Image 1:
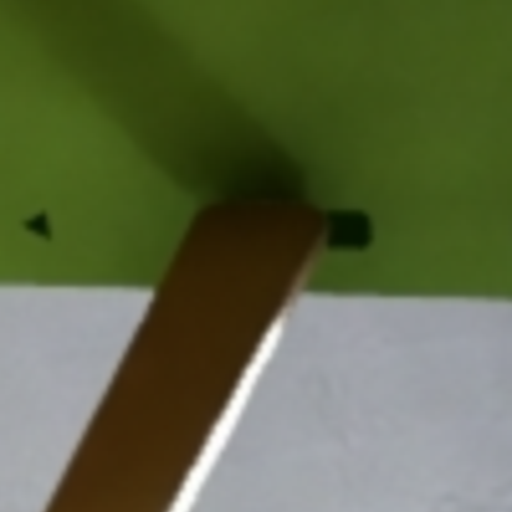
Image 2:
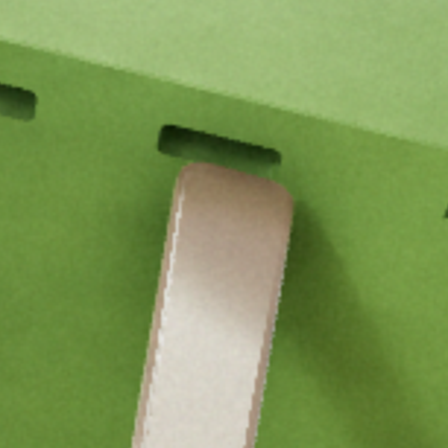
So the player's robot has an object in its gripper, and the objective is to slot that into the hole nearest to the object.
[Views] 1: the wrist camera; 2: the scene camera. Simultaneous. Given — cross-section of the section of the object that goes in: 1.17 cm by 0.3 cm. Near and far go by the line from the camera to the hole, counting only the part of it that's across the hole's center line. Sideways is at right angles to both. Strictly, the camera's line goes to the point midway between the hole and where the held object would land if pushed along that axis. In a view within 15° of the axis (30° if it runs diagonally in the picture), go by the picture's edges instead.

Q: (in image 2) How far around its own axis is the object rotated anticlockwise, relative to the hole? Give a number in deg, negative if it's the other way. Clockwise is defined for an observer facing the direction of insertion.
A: -2.0
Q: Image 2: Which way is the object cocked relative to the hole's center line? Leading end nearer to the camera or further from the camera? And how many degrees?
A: 1.6 degrees further
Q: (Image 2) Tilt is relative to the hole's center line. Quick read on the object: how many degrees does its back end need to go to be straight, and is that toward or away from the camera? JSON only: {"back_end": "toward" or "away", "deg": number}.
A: {"back_end": "away", "deg": 1.6}
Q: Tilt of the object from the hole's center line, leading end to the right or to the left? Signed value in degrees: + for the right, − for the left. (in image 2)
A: 0.3
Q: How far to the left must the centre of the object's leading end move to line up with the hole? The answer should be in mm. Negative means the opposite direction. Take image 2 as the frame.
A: 2.2
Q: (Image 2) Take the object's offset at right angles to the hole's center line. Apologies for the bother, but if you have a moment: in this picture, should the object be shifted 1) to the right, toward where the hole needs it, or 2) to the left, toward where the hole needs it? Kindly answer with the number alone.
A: 2
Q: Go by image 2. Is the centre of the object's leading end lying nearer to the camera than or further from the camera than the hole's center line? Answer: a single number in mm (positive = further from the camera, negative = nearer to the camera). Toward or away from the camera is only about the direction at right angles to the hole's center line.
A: 2.2
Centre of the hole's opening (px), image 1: [300, 229]
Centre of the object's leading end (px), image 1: [268, 213]
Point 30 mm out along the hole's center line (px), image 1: [206, 407]
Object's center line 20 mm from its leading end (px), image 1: [207, 330]
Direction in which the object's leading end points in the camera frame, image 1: [0.33, -0.49, 0.80]
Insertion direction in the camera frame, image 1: [0.35, -0.47, 0.81]
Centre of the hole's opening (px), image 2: [219, 152]
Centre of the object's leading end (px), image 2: [237, 180]
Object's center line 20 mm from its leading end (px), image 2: [216, 302]
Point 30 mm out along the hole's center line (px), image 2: [181, 353]
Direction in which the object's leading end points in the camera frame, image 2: [0.08, -0.60, 0.79]
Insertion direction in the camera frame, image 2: [0.08, -0.63, 0.78]
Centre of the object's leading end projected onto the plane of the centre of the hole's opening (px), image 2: [238, 173]
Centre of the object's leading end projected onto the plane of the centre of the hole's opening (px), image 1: [271, 207]
